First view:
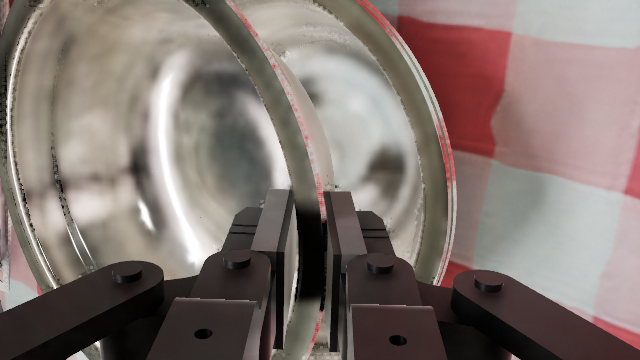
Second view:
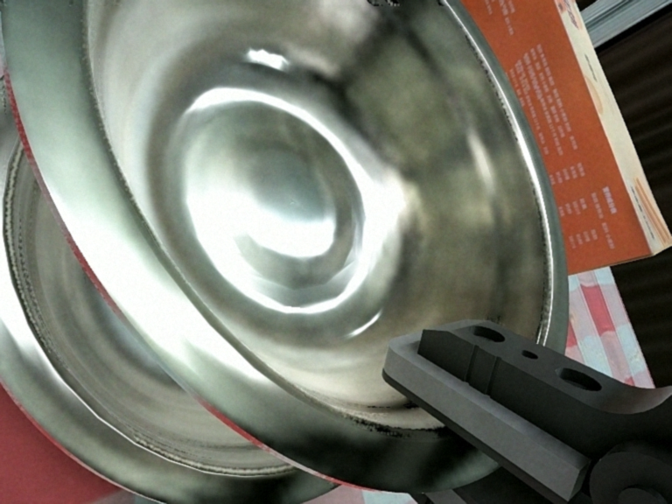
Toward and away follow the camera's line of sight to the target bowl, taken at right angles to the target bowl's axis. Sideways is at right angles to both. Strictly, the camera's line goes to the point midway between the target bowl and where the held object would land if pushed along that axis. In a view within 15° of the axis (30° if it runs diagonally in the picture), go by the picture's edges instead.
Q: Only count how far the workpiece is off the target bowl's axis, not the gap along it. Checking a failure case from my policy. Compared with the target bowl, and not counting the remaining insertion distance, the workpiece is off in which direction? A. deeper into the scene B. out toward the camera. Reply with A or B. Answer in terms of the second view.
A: A

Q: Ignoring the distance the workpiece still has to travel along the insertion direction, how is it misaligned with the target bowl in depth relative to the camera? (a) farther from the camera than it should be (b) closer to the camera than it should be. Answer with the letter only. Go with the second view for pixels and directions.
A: a

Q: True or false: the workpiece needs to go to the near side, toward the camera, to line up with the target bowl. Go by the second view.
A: True

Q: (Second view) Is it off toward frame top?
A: Yes

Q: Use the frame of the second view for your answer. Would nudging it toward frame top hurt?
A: Yes

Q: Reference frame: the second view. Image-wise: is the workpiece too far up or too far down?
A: Too far up
